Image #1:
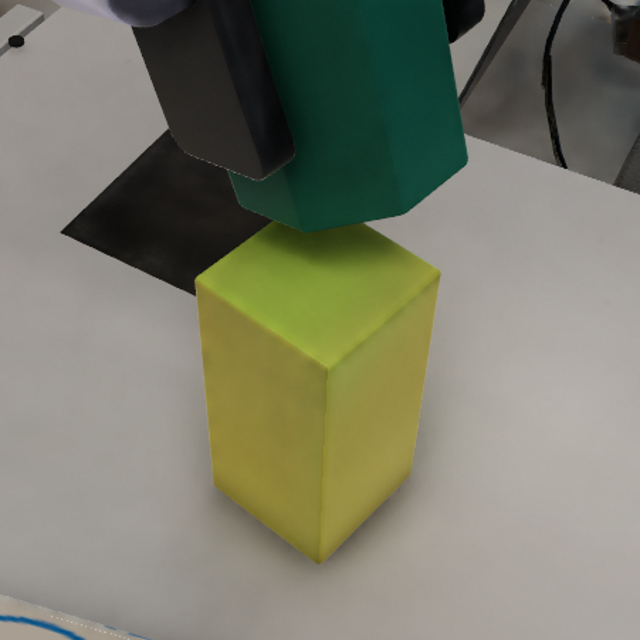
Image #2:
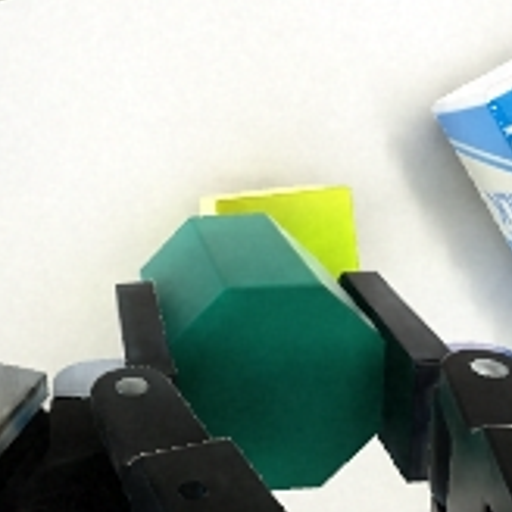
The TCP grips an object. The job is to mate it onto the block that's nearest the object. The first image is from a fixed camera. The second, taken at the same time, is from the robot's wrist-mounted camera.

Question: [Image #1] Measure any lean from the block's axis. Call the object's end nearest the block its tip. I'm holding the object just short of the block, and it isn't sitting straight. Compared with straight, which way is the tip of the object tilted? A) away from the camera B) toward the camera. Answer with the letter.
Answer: B
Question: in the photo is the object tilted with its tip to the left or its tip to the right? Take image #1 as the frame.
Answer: right
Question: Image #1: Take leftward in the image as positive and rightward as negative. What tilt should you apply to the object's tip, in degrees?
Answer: 15°
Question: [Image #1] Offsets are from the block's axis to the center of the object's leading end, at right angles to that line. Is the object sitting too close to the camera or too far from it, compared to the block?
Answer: Too far
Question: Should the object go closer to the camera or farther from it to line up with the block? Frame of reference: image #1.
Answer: Closer
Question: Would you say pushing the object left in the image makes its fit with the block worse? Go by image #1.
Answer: No
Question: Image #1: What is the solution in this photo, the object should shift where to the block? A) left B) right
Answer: A
